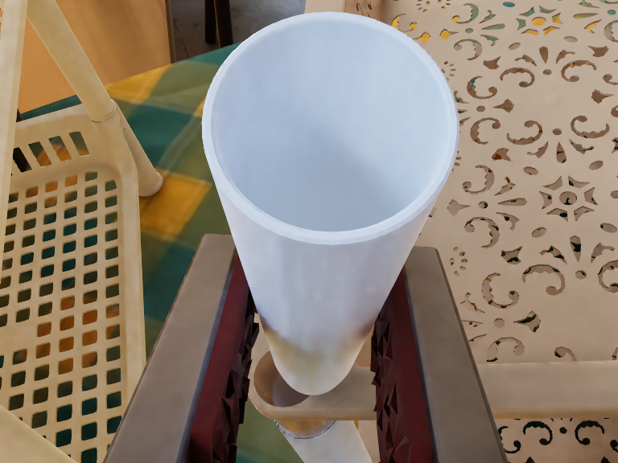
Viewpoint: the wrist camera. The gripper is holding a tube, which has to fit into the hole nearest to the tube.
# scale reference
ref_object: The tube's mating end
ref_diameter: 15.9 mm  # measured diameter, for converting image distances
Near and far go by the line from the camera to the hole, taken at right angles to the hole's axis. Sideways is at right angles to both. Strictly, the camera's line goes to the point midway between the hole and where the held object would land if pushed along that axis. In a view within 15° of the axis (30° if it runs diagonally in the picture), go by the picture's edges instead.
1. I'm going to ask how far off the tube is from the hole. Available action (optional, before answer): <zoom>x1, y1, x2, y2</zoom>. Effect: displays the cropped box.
<zoom>90, 103, 450, 463</zoom>
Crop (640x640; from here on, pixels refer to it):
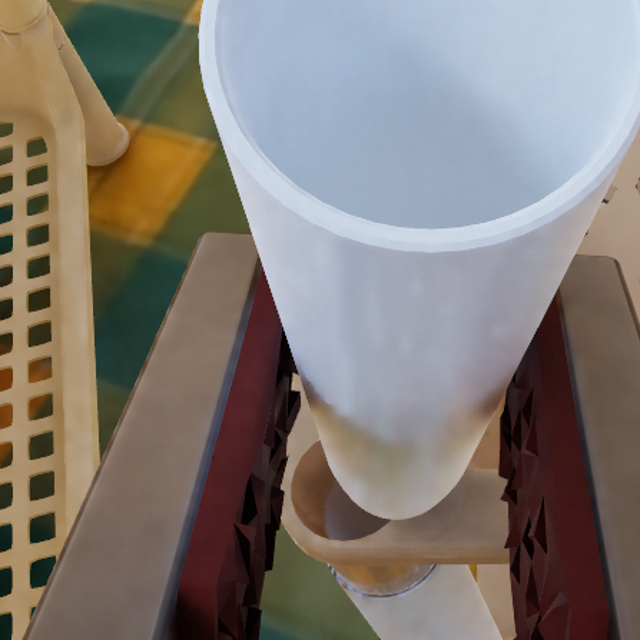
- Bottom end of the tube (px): (396, 459)
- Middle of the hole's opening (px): (349, 482)
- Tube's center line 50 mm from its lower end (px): (402, 382)
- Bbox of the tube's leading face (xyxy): [337, 401, 455, 519]
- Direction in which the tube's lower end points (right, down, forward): [-0.01, 0.31, 0.95]
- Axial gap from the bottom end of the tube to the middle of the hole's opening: 7.5 mm
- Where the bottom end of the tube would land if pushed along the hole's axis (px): (408, 484)

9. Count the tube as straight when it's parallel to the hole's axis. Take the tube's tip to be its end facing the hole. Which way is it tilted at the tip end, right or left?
left

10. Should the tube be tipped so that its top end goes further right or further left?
left

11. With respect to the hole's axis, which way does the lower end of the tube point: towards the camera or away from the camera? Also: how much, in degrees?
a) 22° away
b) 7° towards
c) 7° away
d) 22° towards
a

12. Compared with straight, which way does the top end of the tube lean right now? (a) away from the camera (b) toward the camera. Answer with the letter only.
b

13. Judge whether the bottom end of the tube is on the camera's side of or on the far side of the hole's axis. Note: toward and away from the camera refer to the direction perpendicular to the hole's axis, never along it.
Camera's side

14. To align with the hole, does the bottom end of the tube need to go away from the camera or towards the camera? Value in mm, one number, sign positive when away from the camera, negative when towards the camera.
+4.4
